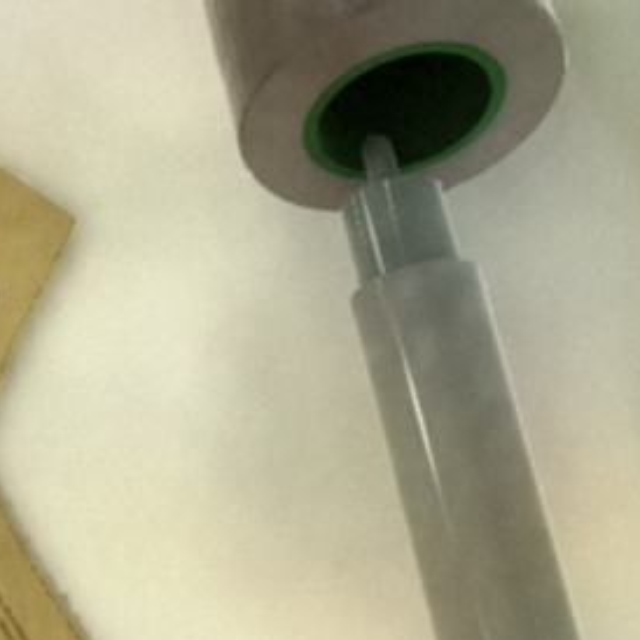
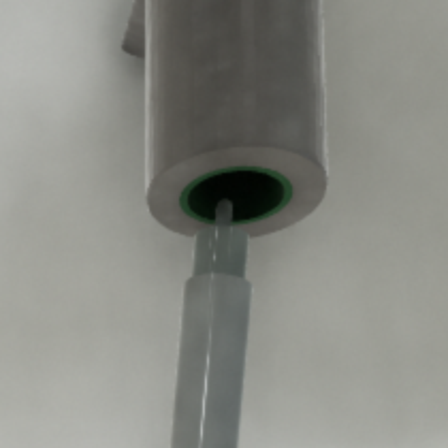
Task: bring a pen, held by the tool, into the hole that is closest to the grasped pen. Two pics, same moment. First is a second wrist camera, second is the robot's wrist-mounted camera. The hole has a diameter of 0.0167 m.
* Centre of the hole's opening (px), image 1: (404, 115)
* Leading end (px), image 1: (373, 136)
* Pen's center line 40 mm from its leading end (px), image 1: (487, 563)
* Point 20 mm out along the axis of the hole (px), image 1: (465, 300)
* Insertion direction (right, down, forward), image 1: [-0.23, -0.89, 0.39]
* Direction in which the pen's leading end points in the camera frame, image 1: [-0.21, -0.94, 0.28]
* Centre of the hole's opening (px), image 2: (235, 197)
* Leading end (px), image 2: (225, 199)
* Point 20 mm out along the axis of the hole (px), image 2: (237, 305)
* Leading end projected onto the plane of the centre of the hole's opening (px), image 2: (225, 188)
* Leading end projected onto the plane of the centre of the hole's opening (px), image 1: (367, 117)

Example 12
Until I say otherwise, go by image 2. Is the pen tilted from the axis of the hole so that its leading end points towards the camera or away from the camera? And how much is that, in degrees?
Towards, 4°

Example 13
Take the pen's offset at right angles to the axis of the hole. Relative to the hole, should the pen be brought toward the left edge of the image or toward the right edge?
It should be brought toward the right edge.

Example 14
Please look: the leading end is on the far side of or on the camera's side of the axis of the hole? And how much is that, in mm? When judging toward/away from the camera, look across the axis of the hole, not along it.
Camera's side, 3.2 mm

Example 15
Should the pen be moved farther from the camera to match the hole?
Yes

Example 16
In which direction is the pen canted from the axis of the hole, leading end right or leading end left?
Right

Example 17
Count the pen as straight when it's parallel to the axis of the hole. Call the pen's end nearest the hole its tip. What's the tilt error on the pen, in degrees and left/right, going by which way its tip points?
6° right

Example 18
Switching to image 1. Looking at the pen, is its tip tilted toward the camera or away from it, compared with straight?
toward

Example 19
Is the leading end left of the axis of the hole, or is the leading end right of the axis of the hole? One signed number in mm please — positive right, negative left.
-3.3
